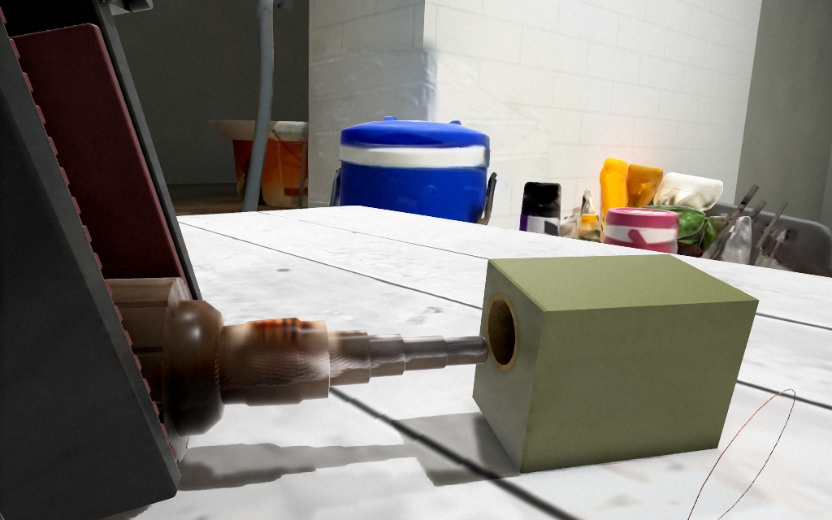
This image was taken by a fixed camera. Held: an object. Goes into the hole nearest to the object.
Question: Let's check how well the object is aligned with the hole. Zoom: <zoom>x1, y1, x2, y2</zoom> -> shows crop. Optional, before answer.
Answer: <zoom>340, 220, 560, 440</zoom>
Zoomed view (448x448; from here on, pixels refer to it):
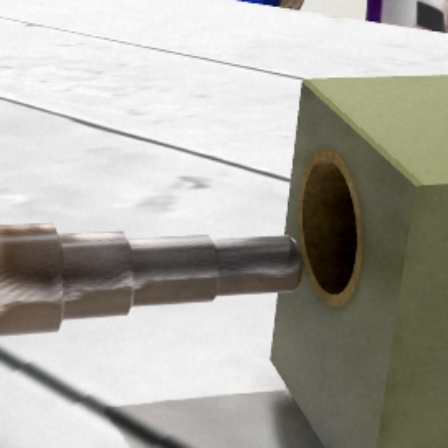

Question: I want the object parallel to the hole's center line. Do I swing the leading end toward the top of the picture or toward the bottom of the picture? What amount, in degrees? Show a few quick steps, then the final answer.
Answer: Leading end at (295, 263)
20 mm back along its center line: (101, 274)
If it were straight, that would be at (104, 276)
The difference has a component of 1.9 px toward the top of the picture
At about 10.34 px/mm, that's 1.9 / 10.34 = 0.2 mm
Its tail end leans asin(0.2 / 20) = 1° that way, so its leading end points toward the bottom of the picture
Final answer: 1° up

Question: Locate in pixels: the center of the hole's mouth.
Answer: (328, 226)

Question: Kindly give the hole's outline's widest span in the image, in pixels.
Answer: 135

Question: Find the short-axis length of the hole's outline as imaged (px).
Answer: 53

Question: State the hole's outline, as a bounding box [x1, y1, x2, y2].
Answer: [302, 160, 357, 294]

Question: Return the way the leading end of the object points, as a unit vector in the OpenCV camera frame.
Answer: [0.98, -0.03, 0.21]

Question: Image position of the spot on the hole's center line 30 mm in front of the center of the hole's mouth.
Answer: (44, 244)

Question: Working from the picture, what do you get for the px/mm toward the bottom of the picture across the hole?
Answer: 9.7

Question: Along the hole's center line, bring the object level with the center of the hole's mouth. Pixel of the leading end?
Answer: (337, 260)
